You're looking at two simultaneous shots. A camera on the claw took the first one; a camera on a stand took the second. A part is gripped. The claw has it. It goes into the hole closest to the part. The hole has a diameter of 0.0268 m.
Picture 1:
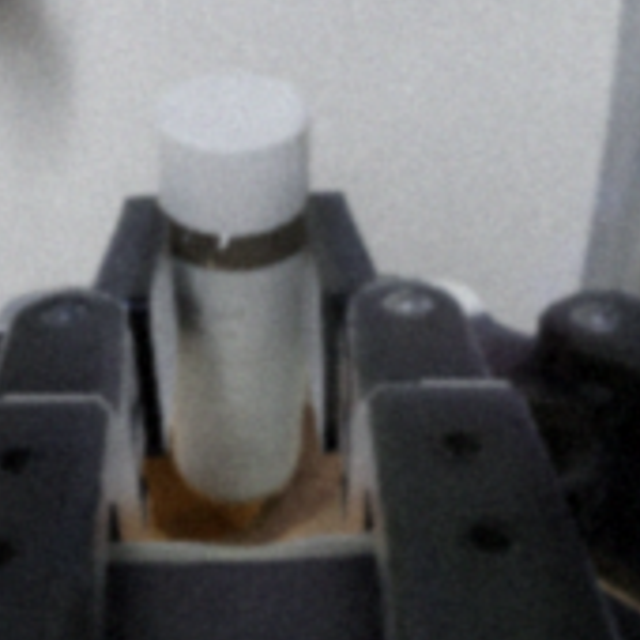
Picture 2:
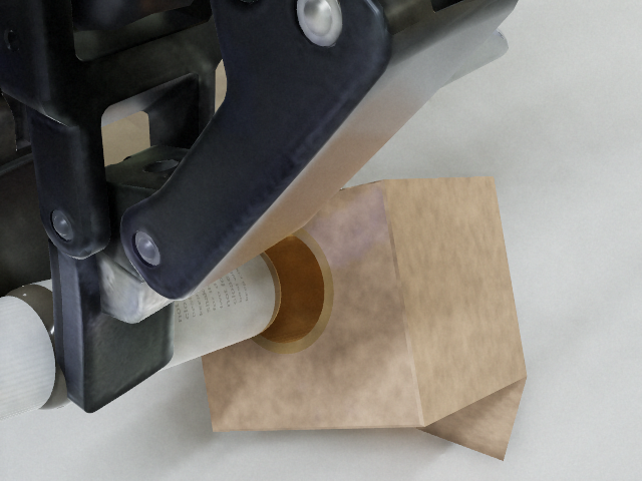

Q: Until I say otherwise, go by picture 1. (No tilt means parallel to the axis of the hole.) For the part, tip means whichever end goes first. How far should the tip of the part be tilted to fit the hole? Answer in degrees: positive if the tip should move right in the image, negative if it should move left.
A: -2.2°
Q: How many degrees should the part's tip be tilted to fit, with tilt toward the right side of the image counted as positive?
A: -2.2°
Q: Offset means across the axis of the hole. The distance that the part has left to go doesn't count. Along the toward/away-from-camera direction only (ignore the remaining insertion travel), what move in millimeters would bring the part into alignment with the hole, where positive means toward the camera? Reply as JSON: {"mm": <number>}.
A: {"mm": 4}
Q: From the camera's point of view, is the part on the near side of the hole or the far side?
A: The far side.
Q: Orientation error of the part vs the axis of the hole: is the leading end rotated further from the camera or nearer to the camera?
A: Nearer
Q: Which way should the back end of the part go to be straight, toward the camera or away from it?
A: Toward the camera, by 3.9°.
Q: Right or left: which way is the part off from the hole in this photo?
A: It's off to the right.
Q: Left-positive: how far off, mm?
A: -7 mm
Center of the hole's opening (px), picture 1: (197, 480)
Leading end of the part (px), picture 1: (236, 458)
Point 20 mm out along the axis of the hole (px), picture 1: (197, 422)
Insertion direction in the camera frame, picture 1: [-0.01, 0.77, 0.64]
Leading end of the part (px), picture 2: (246, 286)
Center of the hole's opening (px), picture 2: (278, 287)
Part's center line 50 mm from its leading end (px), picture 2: (80, 335)
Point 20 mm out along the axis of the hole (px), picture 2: (221, 297)
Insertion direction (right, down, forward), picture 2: [0.59, -0.07, 0.81]
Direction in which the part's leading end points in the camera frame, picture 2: [0.58, -0.15, 0.80]
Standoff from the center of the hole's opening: 2 mm
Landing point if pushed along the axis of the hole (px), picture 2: (251, 285)
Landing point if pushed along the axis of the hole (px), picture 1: (236, 464)
